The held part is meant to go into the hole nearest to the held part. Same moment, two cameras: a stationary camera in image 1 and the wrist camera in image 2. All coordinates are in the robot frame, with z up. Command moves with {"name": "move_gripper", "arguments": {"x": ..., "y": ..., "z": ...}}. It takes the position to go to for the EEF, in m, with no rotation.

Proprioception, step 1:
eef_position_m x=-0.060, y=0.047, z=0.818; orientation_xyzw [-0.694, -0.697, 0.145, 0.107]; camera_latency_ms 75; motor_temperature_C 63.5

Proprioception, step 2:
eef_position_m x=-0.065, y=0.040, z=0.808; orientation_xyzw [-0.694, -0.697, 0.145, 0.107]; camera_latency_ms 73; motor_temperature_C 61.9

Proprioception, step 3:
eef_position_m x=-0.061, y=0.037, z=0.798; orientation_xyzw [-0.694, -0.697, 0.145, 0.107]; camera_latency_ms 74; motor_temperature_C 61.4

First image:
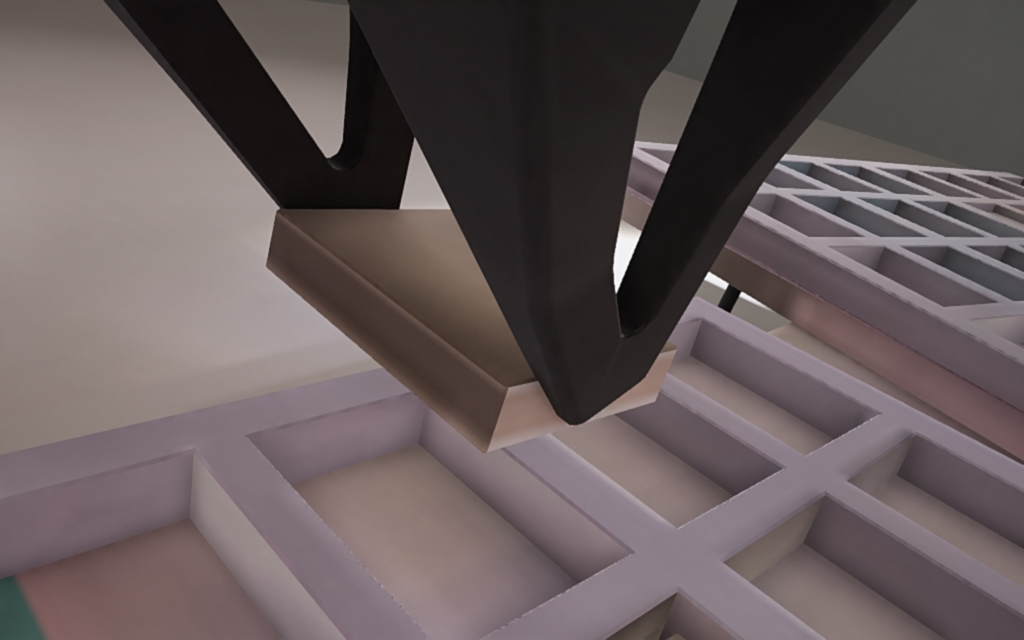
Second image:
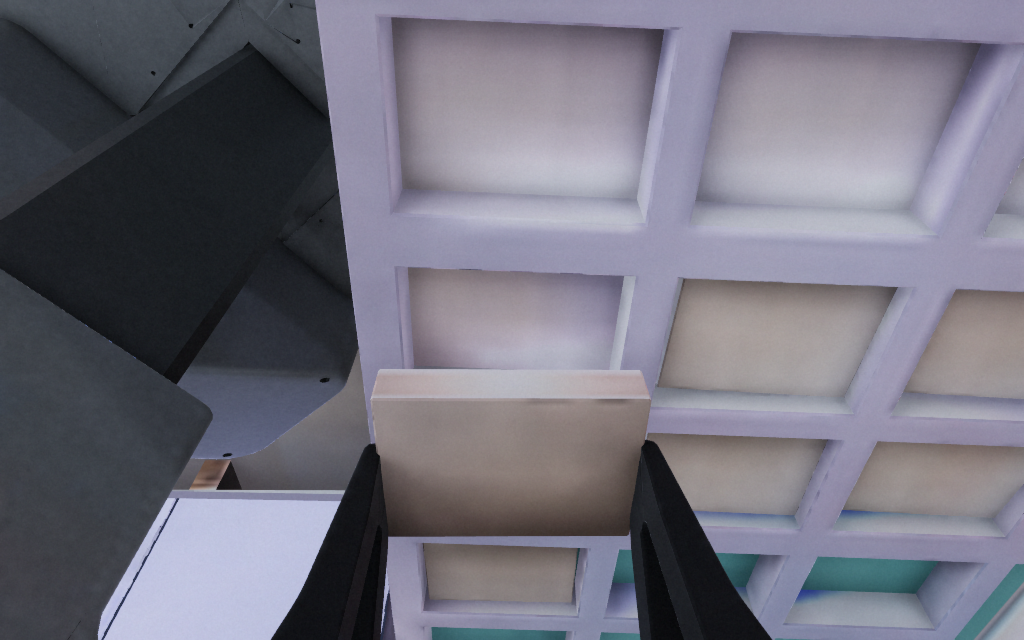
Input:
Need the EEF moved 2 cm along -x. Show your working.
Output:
Now at x=-0.061, y=0.037, z=0.798
Move by x=-0.020, y=0.000, z=0.000
x: -0.061 - 0.020 = -0.081
y: 0.037 + 0.000 = 0.037
z: 0.798 + 0.000 = 0.798
=> {"name": "move_gripper", "arguments": {"x": -0.081, "y": 0.037, "z": 0.798}}

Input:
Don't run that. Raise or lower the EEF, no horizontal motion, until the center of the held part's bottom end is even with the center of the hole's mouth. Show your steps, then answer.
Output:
Now at x=-0.061, y=0.037, z=0.798
Move by x=0.000, y=0.000, z=-0.032
x: -0.061 + 0.000 = -0.061
y: 0.037 + 0.000 = 0.037
z: 0.798 - 0.032 = 0.766
=> {"name": "move_gripper", "arguments": {"x": -0.061, "y": 0.037, "z": 0.766}}

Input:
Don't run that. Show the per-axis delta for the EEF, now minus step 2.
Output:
x=0.004, y=-0.003, z=-0.010
